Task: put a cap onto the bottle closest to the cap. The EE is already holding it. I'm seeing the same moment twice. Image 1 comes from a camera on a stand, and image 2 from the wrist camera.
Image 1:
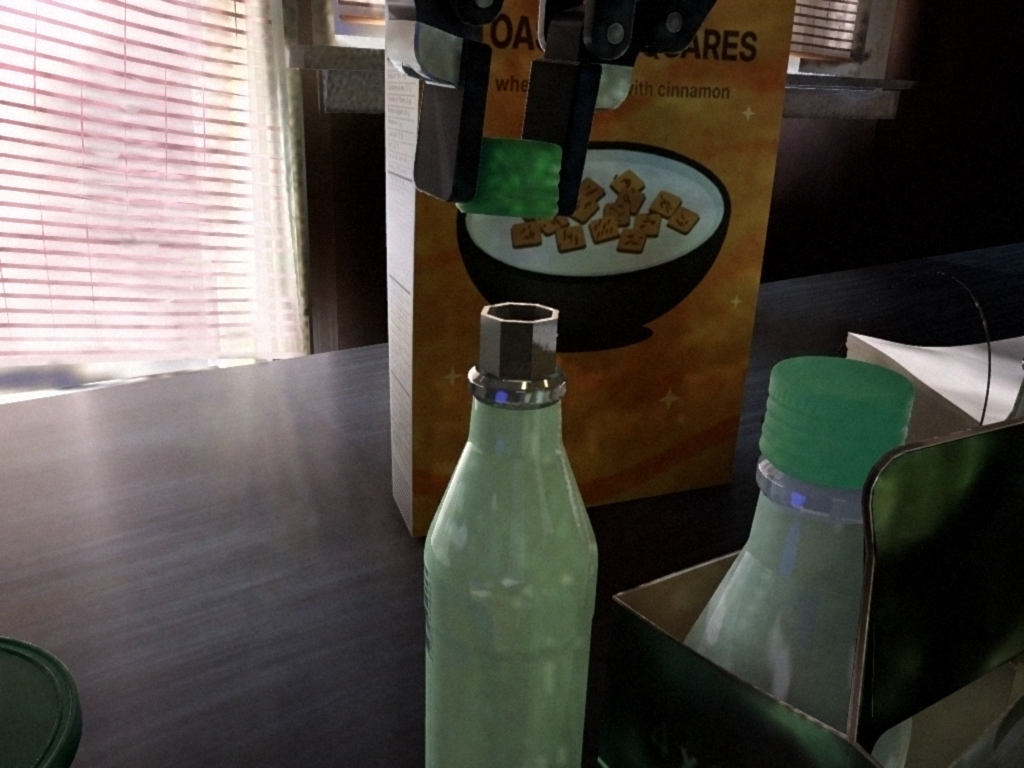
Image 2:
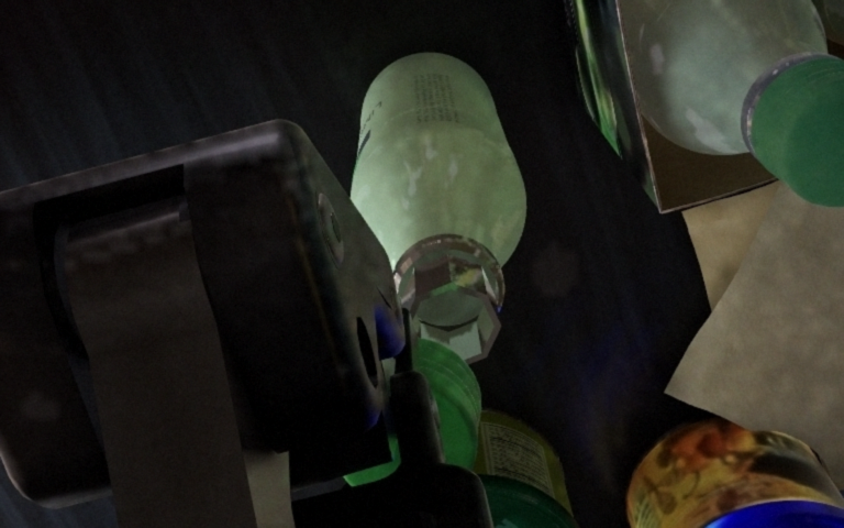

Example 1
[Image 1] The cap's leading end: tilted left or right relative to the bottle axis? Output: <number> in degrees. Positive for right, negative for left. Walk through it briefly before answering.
Leading end at (506, 215)
10 mm back along its center line: (509, 175)
If it were straight, that would be at (507, 175)
The difference has a component of 1.7 px right
At about 4.01 px/mm, that's 1.7 / 4.01 = 0.4 mm
Its back end leans asin(0.4 / 10) = 2° that way, so its leading end points left
Answer: -2
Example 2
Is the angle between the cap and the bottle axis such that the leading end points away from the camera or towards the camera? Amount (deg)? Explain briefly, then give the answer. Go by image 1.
If it were straight, the cap would be seen about 82° from end-on
It's seen about 89° from end-on
Its back end leans 89 - 82 = 7° away from the camera, so its leading end points towards the camera
Answer: towards, 7°
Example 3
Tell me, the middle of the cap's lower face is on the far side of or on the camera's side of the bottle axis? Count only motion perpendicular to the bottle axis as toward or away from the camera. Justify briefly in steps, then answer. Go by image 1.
Image 1: leading end at (506, 215), bottle at (520, 312)
Image 2: leading end at (411, 396), bottle at (451, 327)
Let g be the gap along the axis, d the offset away from image 1's camera, and s the offset to the right in image 1
s ≈ -4.4 mm
In image 1 it looks 24.2 mm out along the axis: 0.97 g + 0.25 d = 24.2
In image 2 it looks -8.8 mm across the axis (right is positive): -0.92 d + 0.39 s = -8.8
Solving: g = 23.0 mm, d = 7.7 mm
Answer: far side
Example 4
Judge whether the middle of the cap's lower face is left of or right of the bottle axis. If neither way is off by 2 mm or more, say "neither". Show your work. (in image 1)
Leading end at (506, 215), bottle at (520, 312)
Gap along the axis ≈ 23.0 mm
Pushed straight on, it lands at (503, 304)
Its miss has a component of 17.1 px left
Scale that way ≈ 3.88 px/mm
Offset = 17.1 / 3.88 = 4.4 mm
Answer: left
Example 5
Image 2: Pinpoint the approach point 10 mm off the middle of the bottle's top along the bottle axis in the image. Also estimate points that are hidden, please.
(454, 351)
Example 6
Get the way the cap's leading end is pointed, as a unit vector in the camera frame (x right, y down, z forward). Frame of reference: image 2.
[0.08, -0.34, 0.94]
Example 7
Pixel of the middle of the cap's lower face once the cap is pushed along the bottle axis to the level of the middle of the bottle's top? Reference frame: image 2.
(410, 336)
